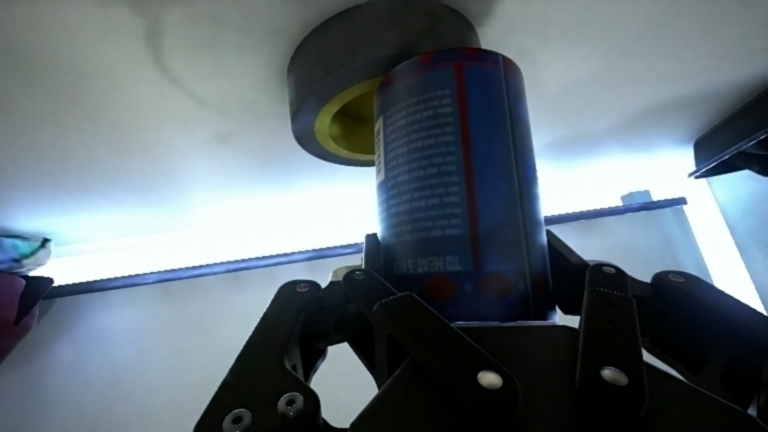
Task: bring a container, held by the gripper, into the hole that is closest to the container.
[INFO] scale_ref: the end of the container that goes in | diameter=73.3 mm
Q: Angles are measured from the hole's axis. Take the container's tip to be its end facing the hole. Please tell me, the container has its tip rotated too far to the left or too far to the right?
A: Too far to the right.
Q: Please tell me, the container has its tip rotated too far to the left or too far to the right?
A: Too far to the right.
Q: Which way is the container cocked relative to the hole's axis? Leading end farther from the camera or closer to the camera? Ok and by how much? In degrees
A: 0.2 degrees closer
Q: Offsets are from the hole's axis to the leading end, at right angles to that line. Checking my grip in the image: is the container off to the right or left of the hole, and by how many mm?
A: Right, 31 mm
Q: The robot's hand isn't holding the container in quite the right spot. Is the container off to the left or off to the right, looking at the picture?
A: It's off to the right.
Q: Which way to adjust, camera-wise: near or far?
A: Far.
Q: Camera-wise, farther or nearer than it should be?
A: Nearer
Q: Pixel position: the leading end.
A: (446, 97)
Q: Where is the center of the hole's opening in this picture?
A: (393, 125)
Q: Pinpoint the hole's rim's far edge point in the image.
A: (402, 151)
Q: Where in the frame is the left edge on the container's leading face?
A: (376, 106)
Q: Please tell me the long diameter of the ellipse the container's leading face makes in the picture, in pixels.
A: 150
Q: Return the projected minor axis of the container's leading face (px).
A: 83
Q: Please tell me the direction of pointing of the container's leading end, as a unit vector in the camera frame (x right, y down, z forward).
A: [-0.03, -0.97, 0.24]
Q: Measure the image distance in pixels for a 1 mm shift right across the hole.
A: 1.6
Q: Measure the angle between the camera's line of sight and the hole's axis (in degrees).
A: 60.5
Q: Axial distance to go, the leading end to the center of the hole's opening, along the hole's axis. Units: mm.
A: 9 mm
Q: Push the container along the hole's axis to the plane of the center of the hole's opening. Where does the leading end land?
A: (442, 82)
